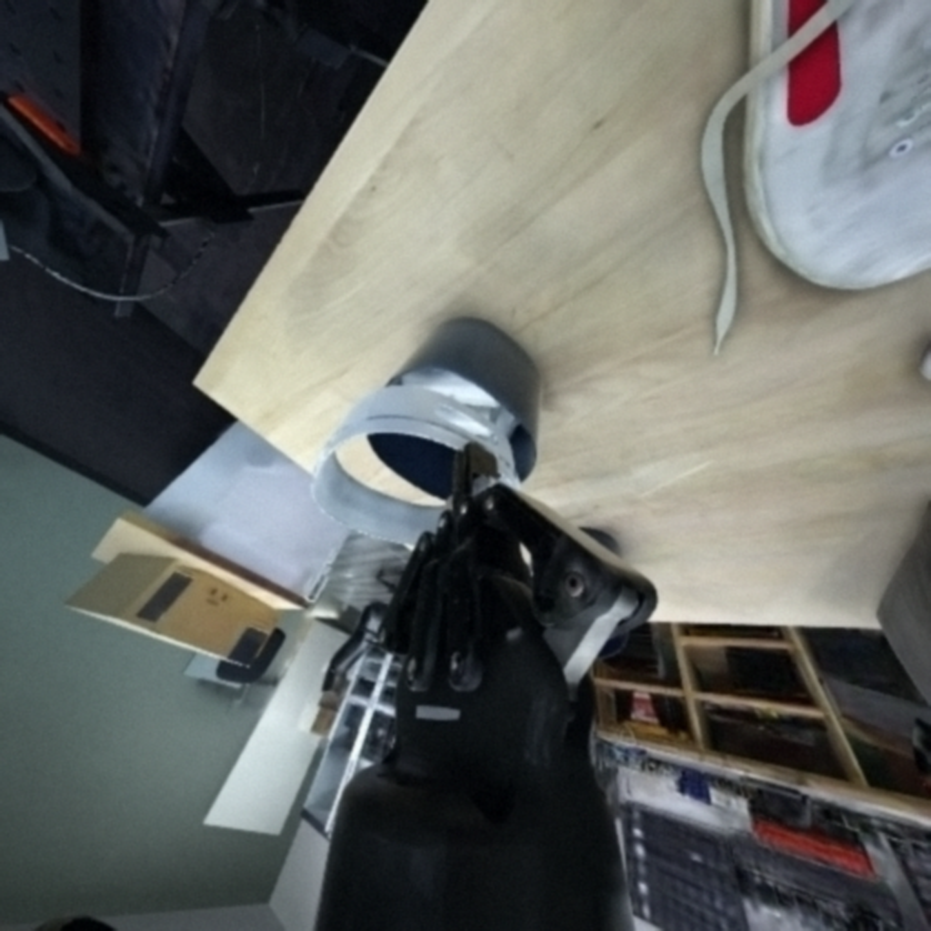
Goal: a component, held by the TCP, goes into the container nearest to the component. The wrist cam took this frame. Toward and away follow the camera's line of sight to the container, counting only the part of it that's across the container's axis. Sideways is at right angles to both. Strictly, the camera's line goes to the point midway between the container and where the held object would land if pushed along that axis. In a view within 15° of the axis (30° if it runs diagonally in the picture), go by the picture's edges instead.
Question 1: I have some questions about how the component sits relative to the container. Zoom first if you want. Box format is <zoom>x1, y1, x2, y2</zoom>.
<zoom>250, 230, 650, 630</zoom>
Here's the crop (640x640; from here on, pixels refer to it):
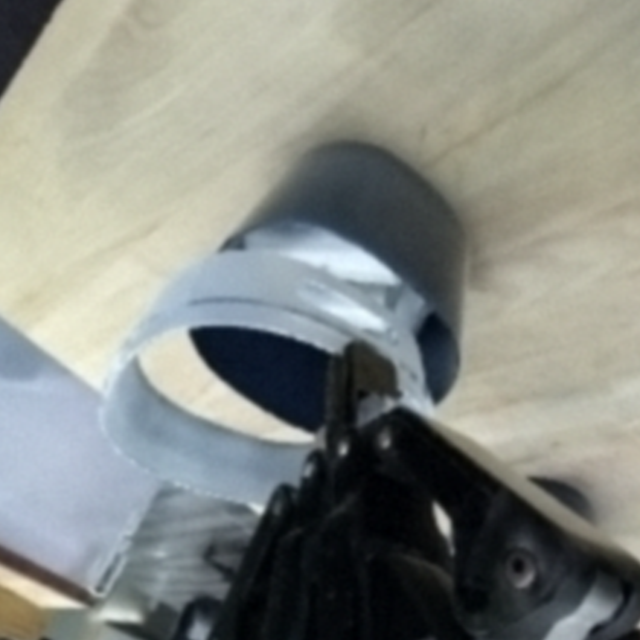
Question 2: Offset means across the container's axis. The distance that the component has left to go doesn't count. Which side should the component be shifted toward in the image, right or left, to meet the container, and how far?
Right, 14.0 mm
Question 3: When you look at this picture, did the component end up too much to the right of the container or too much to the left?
left
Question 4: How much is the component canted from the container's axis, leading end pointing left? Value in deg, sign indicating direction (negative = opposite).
12
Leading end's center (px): (277, 368)
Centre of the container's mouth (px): (316, 352)
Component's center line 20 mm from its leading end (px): (272, 401)
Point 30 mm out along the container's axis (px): (298, 395)
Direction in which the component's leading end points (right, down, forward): [0.03, -0.77, 0.64]
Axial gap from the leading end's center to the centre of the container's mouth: 18.7 mm
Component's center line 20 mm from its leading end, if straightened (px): (263, 399)
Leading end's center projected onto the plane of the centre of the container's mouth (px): (290, 342)
